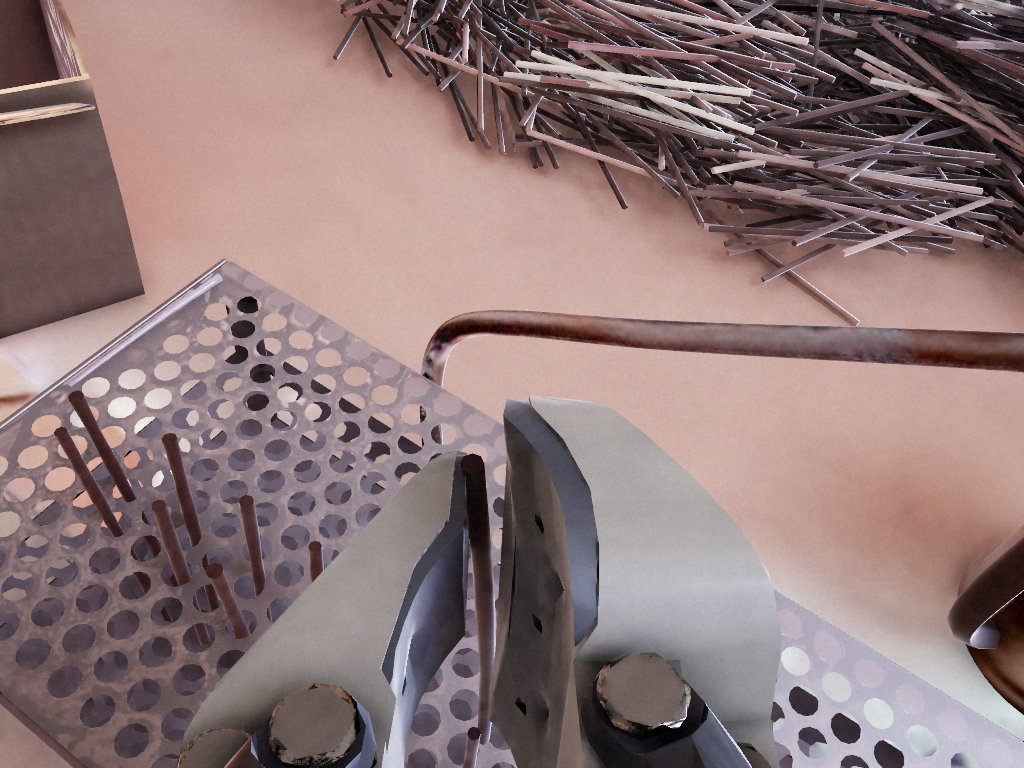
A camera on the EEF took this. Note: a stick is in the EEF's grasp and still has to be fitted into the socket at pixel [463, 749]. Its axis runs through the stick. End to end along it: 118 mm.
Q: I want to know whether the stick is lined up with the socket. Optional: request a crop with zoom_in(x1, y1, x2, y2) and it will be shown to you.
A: zoom_in(430, 648, 550, 768)
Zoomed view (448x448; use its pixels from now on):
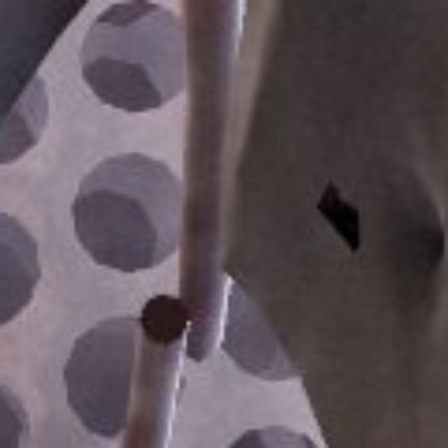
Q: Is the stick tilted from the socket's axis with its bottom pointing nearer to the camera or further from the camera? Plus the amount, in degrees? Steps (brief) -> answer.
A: Bottom at (199,338)
50 mm back along its center line: (187,43)
If it were straight, that would be at (275,39)
The difference has a component of 23.2 px nearer to the camera
At about 19.37 px/mm, that's 23.2 / 19.37 = 1.2 mm
Its rear end leans asin(1.2 / 50) = 1° that way, so its bottom points further from the camera
=> 1 degree further
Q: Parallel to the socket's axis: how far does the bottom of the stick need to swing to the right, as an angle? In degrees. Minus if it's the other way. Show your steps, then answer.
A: Bottom at (199,338)
50 mm back along its center line: (187,43)
If it were straight, that would be at (275,39)
The difference has a component of 85.3 px to the left
At about 19.9 px/mm, that's 85.3 / 19.9 = 4.3 mm
Its rear end leans asin(4.3 / 50) = 5° that way, so its bottom points to the right
=> -5
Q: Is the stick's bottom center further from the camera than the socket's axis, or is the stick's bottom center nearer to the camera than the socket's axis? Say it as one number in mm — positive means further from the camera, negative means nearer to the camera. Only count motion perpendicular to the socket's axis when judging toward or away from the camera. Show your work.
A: Bottom at (199,338), socket at (124,377)
Gap along the axis ≈ 14.9 mm
Pushed straight in, it lands at (181,406)
Its miss has a component of 13.8 px nearer to the camera
Scale that way ≈ 15.82 px/mm
Offset = 13.8 / 15.82 = 0.9 mm
=> -0.9
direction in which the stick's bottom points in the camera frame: [-0.01, 0.61, 0.79]
